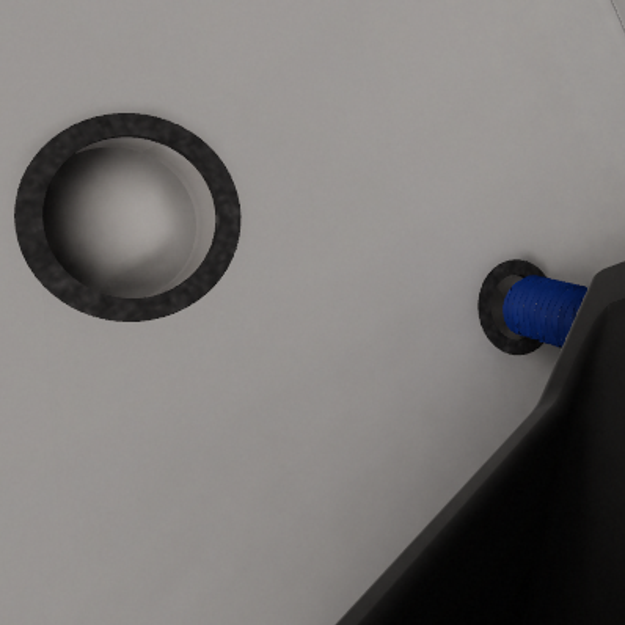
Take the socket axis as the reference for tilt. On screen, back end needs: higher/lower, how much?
Higher, 11.9°
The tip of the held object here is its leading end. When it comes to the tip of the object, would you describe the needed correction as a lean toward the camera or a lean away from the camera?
Toward
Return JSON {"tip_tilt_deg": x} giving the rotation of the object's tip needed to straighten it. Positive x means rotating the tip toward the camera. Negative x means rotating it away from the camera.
{"tip_tilt_deg": 3.3}
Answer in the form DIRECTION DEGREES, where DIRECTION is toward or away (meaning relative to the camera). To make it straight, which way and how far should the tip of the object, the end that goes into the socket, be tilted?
toward 3.3
